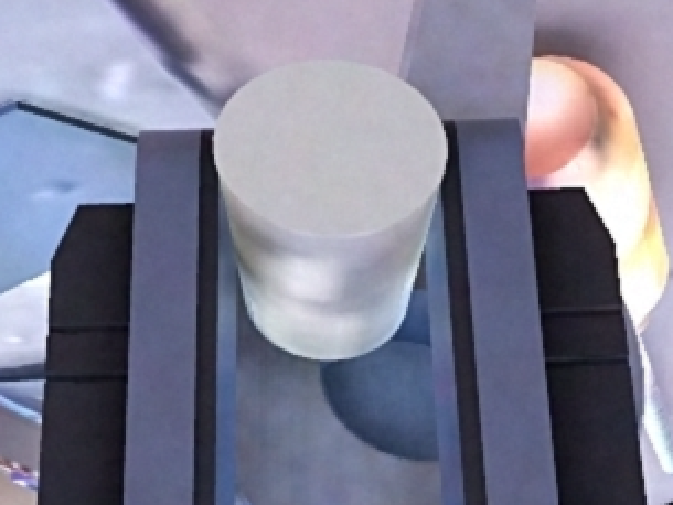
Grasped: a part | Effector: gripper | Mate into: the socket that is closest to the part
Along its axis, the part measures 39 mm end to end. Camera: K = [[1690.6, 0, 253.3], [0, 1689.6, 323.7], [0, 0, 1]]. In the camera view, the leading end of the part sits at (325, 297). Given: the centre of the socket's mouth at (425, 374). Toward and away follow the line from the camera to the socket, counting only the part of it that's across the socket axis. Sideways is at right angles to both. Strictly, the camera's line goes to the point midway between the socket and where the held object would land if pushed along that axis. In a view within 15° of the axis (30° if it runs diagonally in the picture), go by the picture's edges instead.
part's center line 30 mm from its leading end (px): (330, 188)
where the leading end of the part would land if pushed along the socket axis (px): (323, 305)
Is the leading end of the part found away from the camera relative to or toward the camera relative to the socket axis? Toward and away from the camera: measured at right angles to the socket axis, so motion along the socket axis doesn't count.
away
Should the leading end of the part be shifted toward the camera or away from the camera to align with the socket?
toward
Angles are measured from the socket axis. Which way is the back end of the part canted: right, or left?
It's canted left.
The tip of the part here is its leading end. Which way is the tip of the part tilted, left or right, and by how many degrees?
Right, 4 degrees
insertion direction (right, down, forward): [-0.05, 0.28, 0.96]
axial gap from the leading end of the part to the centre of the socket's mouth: 3 mm
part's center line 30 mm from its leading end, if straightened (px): (358, 189)
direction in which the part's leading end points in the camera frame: [0.03, 0.28, 0.96]
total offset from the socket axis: 12 mm
